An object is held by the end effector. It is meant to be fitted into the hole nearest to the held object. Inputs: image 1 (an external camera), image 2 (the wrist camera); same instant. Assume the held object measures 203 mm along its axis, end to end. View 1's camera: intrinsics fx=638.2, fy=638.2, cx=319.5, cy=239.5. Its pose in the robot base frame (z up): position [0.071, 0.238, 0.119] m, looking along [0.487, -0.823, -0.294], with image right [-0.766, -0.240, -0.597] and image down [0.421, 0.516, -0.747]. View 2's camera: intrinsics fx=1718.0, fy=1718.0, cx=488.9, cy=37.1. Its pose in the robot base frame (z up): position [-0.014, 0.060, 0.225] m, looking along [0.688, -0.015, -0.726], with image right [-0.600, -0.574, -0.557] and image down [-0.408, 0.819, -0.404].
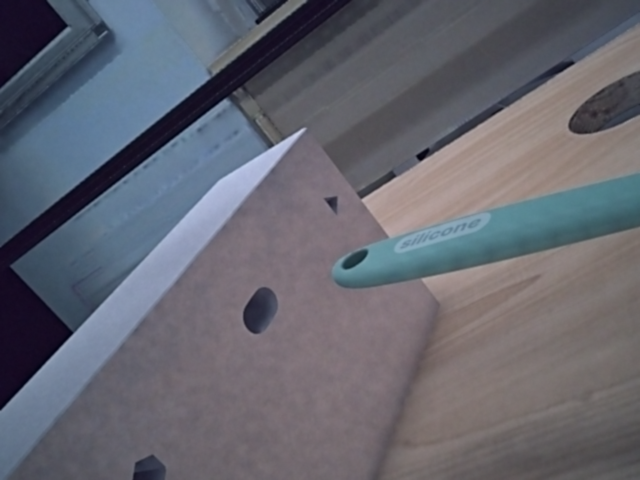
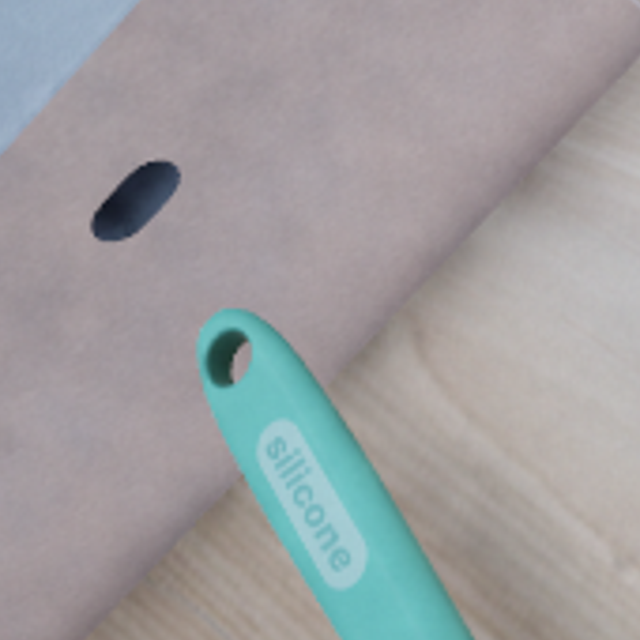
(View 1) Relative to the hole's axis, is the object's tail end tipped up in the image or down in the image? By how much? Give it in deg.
down, 6°
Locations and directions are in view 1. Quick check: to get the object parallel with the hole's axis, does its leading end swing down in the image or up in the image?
down
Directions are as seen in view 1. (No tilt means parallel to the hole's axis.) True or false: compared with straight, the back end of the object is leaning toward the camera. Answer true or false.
false
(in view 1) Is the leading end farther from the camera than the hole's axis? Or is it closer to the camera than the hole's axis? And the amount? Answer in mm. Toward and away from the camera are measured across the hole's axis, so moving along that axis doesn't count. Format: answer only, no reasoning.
farther, 1.8 mm
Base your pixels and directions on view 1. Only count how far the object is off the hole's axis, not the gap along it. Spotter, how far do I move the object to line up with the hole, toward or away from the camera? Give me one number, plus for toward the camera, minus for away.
+1.8 mm
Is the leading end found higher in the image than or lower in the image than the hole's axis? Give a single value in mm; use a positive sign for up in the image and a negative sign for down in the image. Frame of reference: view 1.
1.9
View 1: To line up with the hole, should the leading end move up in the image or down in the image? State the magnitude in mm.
down, 1.9 mm
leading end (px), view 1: [335, 273]
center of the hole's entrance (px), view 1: [260, 310]
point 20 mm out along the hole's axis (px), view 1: [310, 291]
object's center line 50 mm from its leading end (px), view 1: [523, 227]
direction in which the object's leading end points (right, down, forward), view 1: [-0.76, 0.22, 0.61]
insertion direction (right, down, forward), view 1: [-0.70, 0.31, 0.64]
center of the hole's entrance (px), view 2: [136, 201]
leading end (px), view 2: [215, 319]
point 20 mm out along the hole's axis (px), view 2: [185, 292]
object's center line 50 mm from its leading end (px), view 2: [399, 622]
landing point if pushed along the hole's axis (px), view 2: [143, 187]
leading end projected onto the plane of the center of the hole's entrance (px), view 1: [263, 302]
